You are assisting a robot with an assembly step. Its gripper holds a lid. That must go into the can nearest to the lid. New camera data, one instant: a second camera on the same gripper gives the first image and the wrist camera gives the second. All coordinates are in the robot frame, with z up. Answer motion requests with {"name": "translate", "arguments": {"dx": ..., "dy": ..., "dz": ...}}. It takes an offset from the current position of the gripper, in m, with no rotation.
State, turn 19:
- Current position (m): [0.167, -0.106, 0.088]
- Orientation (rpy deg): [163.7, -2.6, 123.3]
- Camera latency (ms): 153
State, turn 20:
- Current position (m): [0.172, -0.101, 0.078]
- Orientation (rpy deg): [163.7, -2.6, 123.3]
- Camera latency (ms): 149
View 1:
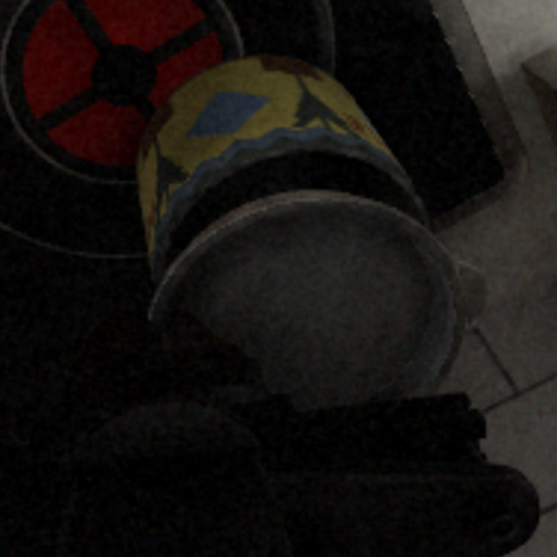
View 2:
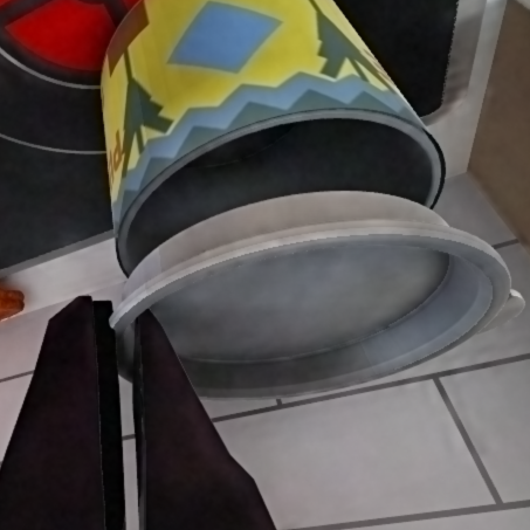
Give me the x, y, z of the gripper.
[0.172, -0.101, 0.078]
